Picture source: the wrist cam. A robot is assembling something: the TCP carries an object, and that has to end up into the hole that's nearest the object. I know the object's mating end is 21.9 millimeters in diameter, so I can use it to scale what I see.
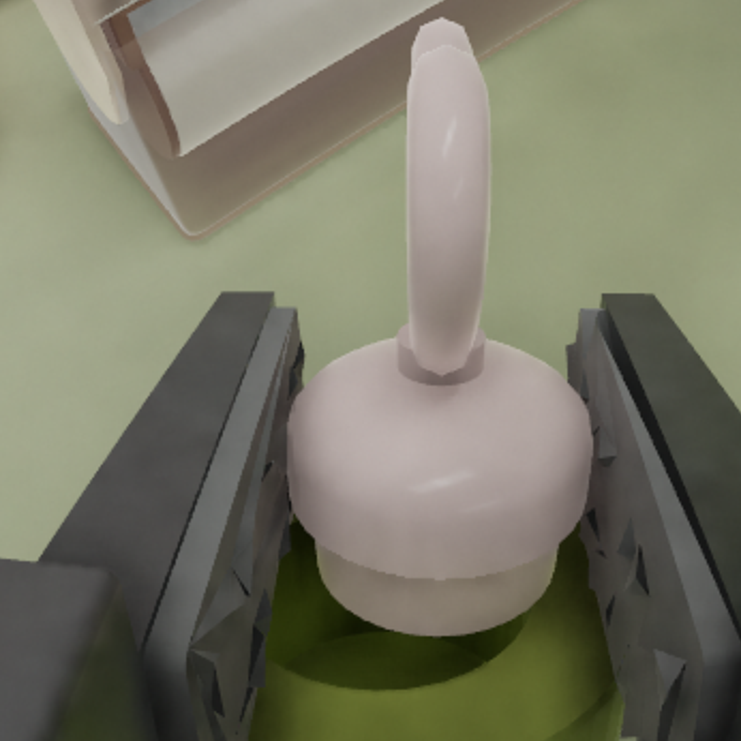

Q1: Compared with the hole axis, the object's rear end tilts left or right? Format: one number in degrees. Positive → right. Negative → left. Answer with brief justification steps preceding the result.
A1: Leading end at (436, 553)
30 mm back along its center line: (443, 178)
If it were straight, that would be at (440, 171)
The difference has a component of 2.1 px right
At about 15.59 px/mm, that's 2.1 / 15.59 = 0.1 mm
Its rear end leans asin(0.1 / 30) = 0° that way
=> 0
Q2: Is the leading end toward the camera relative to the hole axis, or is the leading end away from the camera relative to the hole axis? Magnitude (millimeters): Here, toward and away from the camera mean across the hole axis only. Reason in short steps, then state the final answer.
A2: Leading end at (436, 553), hole at (382, 585)
Gap along the axis ≈ 1.2 mm
Pushed straight in, it lands at (436, 565)
Its miss has a component of 20.4 px away from the camera
Scale that way ≈ 7.75 px/mm
Offset = 20.4 / 7.75 = 2.6 mm
=> 2.6 mm away
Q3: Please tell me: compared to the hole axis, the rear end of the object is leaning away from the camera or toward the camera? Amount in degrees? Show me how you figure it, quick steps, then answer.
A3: If it were straight, the object would be seen about 54° from end-on
It's seen about 50° from end-on
Its rear end leans 54 - 50 = 4° toward the camera, so its leading end points away from the camera
=> 4 degrees toward
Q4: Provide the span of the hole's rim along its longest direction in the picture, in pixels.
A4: 301
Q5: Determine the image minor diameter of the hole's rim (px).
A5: 185
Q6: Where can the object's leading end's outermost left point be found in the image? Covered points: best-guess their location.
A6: (317, 552)
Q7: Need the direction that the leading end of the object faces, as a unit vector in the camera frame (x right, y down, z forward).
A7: [0.01, 0.92, 0.39]
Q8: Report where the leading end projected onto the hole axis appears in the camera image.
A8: (382, 573)
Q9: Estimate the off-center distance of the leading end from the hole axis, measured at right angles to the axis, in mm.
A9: 4.9
